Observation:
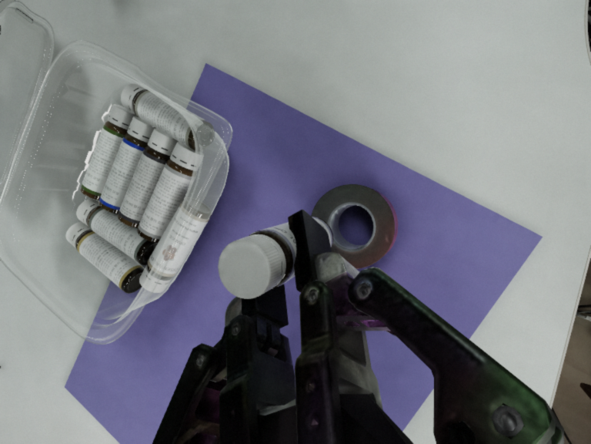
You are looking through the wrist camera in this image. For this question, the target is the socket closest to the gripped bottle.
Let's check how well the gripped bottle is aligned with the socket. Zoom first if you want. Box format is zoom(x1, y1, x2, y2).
zoom(240, 130, 430, 320)
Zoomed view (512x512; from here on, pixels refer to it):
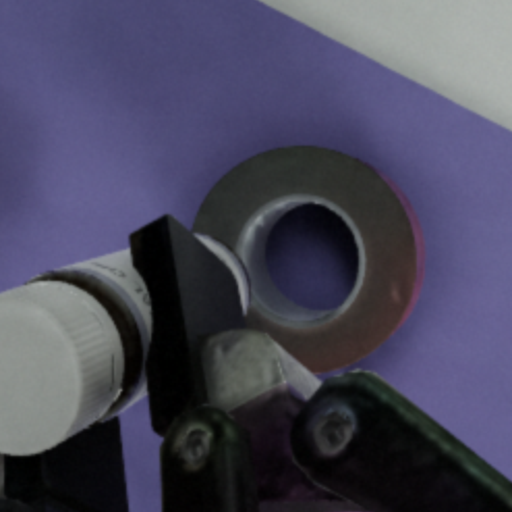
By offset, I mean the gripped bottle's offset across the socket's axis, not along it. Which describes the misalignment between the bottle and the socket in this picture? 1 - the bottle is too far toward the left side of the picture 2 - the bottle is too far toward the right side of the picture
1
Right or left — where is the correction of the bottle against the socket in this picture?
Right
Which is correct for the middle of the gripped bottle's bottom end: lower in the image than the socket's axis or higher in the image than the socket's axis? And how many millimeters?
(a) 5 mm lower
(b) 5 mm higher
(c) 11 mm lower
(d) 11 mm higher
a
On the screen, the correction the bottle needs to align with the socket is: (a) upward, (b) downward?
(a) upward
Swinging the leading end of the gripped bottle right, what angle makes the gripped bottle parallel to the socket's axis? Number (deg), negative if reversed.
-1
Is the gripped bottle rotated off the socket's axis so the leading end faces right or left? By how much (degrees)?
Right, 1°
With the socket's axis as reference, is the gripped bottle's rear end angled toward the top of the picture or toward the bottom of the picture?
Down
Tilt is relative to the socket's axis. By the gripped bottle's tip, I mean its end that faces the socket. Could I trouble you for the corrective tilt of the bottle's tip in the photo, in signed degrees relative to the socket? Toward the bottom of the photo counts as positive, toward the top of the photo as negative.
+4°
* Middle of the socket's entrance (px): (299, 261)
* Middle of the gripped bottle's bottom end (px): (198, 289)
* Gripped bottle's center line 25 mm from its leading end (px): (153, 310)
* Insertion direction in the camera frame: [0.34, -0.04, 0.94]
